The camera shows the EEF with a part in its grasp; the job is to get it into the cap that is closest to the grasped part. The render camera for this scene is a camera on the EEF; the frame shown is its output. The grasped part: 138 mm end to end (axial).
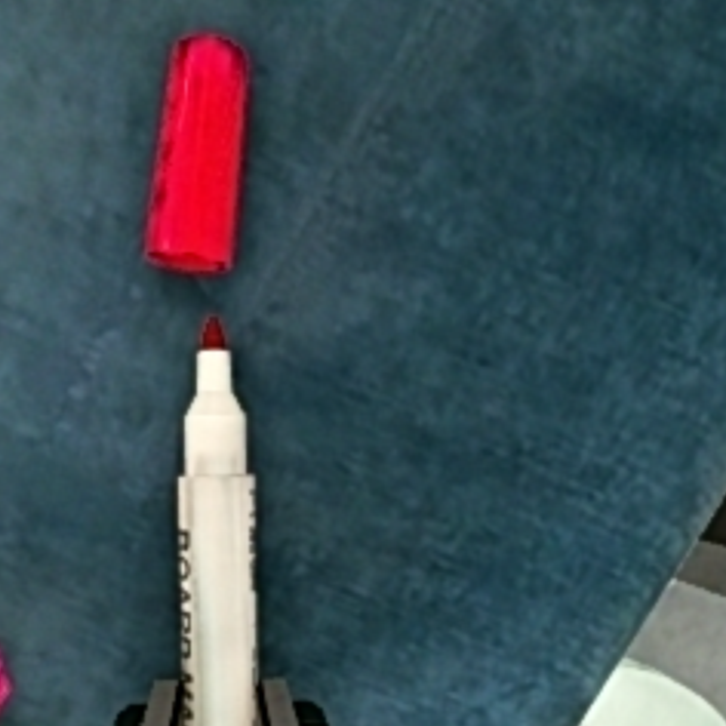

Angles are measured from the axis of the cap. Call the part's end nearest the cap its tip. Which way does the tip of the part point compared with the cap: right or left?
Left
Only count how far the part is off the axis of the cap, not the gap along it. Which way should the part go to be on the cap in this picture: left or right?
left
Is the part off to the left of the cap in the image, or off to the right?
It's off to the right.
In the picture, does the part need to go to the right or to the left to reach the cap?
It needs to go to the left.
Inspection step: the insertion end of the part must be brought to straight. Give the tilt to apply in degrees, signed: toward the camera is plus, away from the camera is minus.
4°
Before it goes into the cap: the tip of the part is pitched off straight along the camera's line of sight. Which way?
Away from the lens
